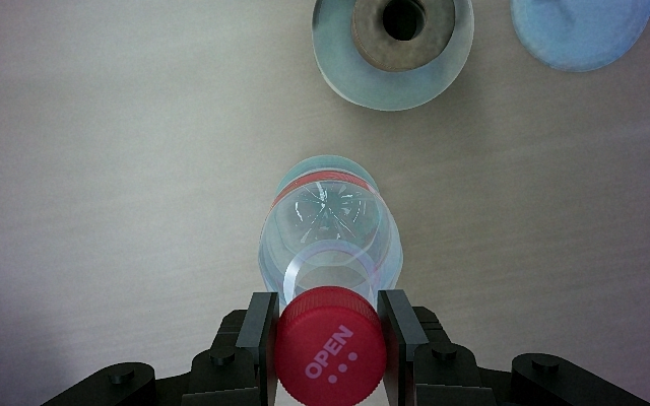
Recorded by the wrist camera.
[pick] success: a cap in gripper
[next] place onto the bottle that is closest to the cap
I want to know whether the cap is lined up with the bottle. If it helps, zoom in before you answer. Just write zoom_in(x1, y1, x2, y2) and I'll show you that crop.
zoom_in(240, 160, 450, 370)
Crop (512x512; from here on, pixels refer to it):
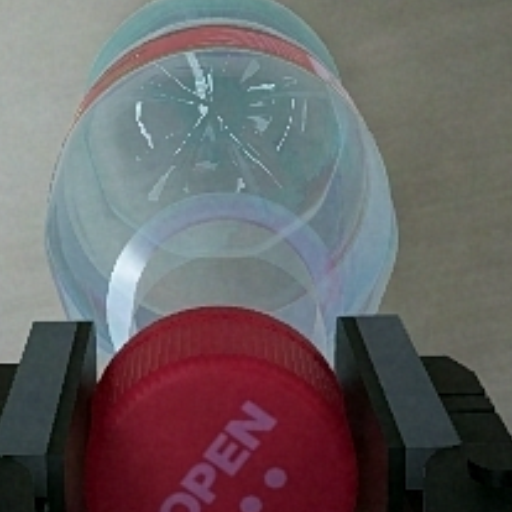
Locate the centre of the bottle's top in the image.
(225, 309)
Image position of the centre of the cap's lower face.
(218, 428)
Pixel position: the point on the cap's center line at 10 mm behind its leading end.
(220, 467)
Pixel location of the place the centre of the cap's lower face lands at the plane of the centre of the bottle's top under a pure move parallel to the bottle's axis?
(214, 326)
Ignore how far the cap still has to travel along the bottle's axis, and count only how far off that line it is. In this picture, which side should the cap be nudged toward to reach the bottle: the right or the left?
It should be nudged toward the right.
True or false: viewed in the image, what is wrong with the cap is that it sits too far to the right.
False
